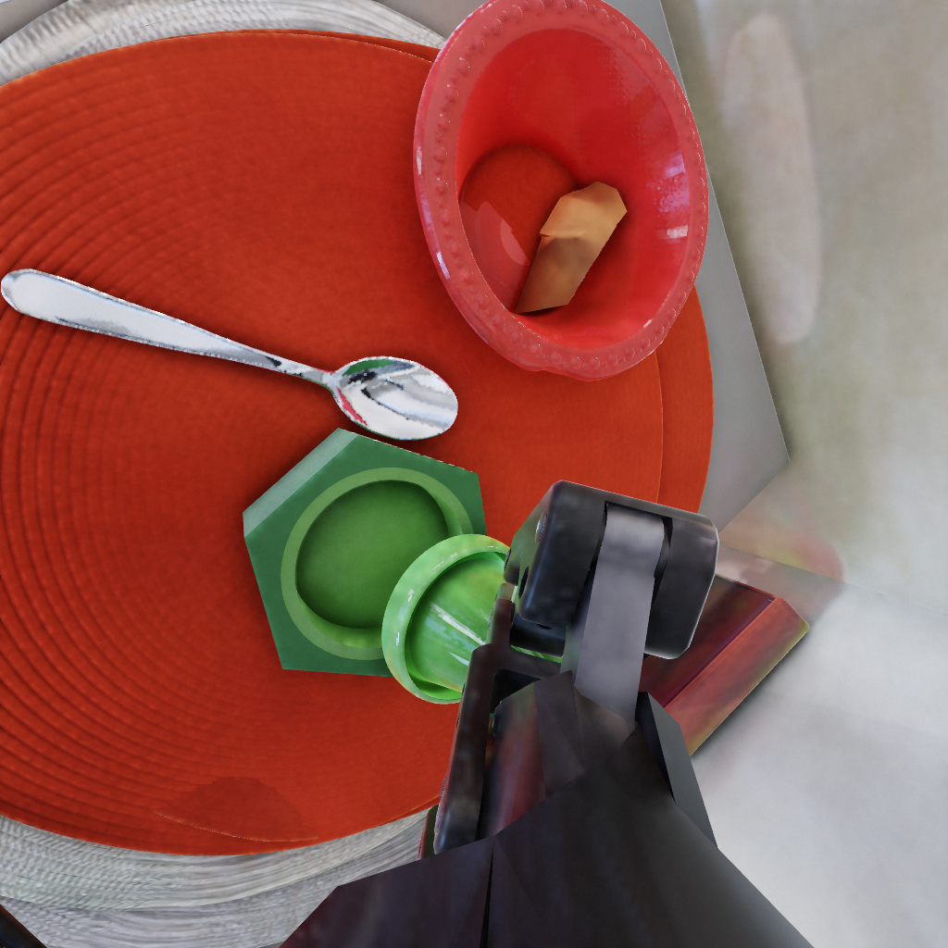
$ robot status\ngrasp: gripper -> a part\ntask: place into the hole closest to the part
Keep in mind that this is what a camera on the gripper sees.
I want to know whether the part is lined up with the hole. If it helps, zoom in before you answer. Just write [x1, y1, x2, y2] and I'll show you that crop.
[170, 340, 680, 850]
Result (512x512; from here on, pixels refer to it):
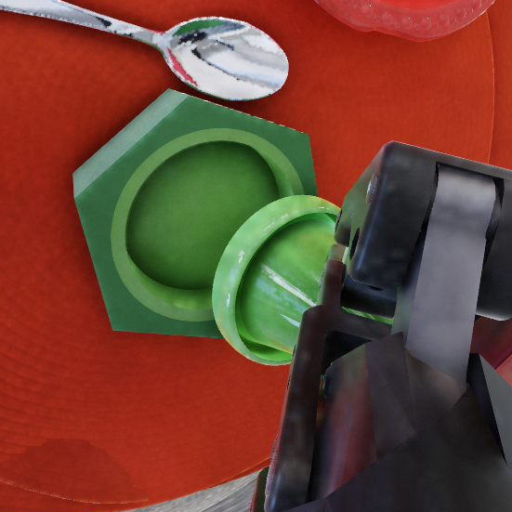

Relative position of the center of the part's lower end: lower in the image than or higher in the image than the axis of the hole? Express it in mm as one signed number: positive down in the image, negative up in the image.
21.9

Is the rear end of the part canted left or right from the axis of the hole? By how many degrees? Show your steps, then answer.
Leading end at (287, 274)
20 mm back along its center line: (315, 295)
If it were straight, that would be at (308, 295)
The difference has a component of 7.1 px right
At about 2.37 px/mm, that's 7.1 / 2.37 = 3.0 mm
Its rear end leans asin(3.0 / 20) = 9° that way, so its leading end points left
=> 9° right

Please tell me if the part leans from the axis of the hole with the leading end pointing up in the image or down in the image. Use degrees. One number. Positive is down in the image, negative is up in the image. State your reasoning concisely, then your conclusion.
Leading end at (287, 274)
20 mm back along its center line: (315, 295)
If it were straight, that would be at (308, 295)
The difference has a component of 2.0 px down in the image
At about 2.39 px/mm, that's 2.0 / 2.39 = 0.8 mm
Its rear end leans asin(0.8 / 20) = 2° that way, so its leading end points up in the image
=> -2

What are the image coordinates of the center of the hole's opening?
(217, 226)

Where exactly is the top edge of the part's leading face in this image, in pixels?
(288, 195)

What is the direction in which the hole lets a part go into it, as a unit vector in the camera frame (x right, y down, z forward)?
[-0.44, -0.16, 0.88]

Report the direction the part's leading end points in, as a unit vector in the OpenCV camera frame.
[-0.57, -0.18, 0.80]

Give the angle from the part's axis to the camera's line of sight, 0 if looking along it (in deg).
43

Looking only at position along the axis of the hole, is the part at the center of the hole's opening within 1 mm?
no

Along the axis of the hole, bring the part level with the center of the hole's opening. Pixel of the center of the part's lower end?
(277, 264)
